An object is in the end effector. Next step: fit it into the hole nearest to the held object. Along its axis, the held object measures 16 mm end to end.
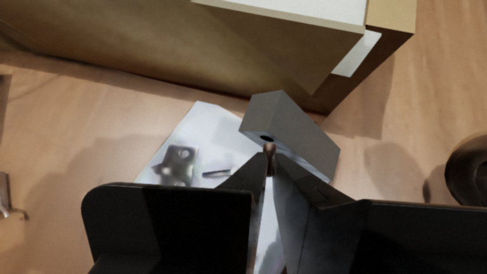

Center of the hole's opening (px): [266, 138]
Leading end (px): [269, 144]
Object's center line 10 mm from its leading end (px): [268, 163]
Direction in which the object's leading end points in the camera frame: [0.09, -0.91, 0.40]
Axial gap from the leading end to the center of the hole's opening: 3 mm
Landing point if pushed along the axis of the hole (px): [271, 140]
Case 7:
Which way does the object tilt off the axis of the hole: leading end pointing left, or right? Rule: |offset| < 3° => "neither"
Left
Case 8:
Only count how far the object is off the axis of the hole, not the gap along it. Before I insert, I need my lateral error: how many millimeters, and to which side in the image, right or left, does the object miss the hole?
2 mm, right
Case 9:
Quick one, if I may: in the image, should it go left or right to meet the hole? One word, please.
left
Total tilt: 16°
